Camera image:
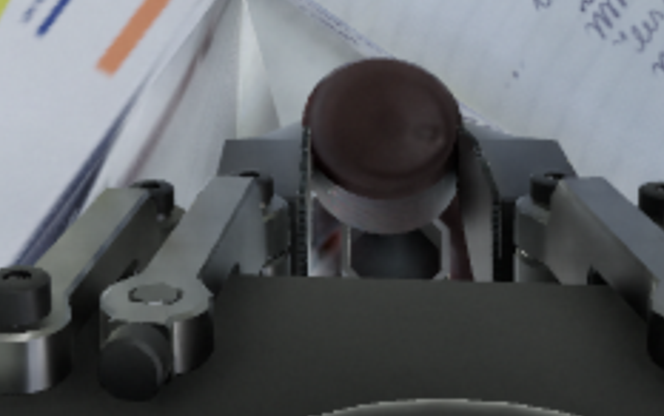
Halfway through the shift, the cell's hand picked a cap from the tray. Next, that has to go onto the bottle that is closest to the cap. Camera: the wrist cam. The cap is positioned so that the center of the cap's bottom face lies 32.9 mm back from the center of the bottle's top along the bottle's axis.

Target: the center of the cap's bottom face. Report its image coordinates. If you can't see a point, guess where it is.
(382, 163)
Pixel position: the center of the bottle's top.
(395, 248)
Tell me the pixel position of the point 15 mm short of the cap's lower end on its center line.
(383, 122)
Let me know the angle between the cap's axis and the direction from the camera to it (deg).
27.4°
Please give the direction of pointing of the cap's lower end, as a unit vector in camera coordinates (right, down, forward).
[0.10, 0.63, 0.77]
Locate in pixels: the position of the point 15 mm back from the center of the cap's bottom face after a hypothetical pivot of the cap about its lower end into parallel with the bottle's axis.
(382, 131)
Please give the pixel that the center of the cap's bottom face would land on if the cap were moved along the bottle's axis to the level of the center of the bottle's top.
(383, 222)
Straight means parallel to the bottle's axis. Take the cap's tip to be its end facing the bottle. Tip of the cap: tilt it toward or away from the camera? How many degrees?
Away, 6.9°
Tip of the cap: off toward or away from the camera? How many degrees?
Toward, 6.9°
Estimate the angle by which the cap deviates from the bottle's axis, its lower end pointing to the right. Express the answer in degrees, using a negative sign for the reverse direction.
-0.7
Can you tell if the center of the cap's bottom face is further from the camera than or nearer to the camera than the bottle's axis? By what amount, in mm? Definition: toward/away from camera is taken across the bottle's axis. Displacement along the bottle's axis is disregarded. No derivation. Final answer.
Further, 5.0 mm
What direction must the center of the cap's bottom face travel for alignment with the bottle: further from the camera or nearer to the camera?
Nearer
